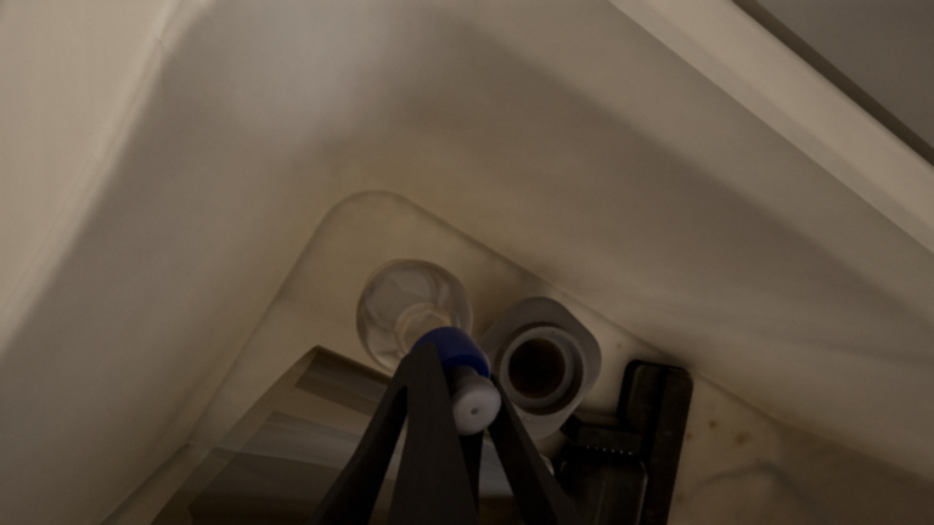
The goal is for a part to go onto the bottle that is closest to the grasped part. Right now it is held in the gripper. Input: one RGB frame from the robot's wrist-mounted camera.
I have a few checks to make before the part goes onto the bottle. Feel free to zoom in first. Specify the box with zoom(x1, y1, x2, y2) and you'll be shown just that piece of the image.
zoom(330, 280, 510, 460)
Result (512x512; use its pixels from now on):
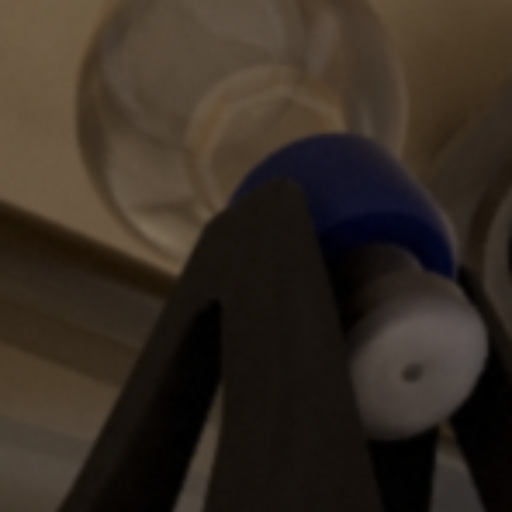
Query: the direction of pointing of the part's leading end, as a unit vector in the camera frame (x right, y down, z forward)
[-0.37, -0.31, 0.87]
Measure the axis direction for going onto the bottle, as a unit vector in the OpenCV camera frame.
[-0.21, -0.01, 0.98]
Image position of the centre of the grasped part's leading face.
[320, 226]
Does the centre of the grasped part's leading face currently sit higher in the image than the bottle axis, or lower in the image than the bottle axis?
lower
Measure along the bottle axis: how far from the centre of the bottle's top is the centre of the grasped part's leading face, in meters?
Unclear when looking along the axis: probably 0.0030 to 0.0200 m. A look from the side would help.
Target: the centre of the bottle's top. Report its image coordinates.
[279, 164]
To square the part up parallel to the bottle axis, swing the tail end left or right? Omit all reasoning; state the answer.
left
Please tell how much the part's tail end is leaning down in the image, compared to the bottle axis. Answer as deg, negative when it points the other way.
18
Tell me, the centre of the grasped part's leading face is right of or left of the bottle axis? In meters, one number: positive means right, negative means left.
0.0043
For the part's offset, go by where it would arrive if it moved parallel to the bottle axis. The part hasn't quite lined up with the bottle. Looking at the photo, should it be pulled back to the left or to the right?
It should be pulled back to the left.
